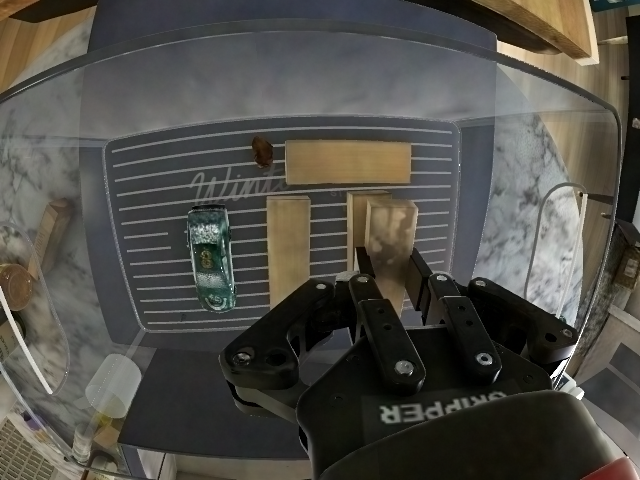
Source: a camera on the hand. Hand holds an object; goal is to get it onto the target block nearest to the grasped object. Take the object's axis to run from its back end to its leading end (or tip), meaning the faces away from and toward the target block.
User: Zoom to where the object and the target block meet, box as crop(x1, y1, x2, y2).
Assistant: crop(280, 130, 510, 360)
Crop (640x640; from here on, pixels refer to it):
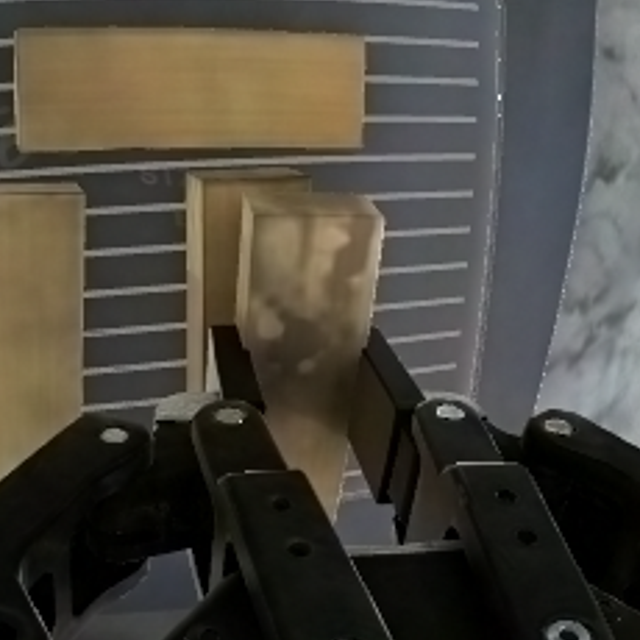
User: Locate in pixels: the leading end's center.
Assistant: (288, 357)
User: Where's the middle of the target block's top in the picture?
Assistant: (256, 343)
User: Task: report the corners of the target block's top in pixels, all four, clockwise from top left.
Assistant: (200, 179), (314, 174), (299, 481), (199, 495)
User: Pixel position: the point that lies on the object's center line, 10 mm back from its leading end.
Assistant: (296, 380)
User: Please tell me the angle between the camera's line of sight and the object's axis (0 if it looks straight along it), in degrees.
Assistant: 31
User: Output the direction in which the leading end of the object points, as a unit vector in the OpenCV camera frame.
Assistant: [0.02, -0.43, 0.90]
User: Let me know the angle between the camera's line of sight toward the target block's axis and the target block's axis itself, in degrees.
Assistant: 28
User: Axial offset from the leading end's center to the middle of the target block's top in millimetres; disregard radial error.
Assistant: 9.3 mm
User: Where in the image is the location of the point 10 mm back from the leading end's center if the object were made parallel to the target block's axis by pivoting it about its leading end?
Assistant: (305, 374)
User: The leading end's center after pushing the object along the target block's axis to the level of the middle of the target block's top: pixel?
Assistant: (274, 342)
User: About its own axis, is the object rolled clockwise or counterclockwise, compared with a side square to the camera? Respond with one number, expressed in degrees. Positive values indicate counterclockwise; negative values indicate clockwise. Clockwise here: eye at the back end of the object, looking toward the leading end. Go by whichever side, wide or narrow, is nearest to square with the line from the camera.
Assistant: -23
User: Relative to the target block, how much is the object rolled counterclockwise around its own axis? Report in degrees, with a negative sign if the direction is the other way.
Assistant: -1
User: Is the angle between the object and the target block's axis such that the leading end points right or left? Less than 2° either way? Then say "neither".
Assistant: Right
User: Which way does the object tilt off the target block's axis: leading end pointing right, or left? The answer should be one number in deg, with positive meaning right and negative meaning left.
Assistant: 10
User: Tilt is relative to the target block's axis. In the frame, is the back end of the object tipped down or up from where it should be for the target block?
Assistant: down
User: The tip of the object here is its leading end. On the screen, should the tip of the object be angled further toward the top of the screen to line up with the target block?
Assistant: No
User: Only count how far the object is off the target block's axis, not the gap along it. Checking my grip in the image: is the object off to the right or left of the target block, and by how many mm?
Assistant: Right, 4.4 mm
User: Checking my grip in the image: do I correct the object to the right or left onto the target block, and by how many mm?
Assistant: Left, 4.4 mm
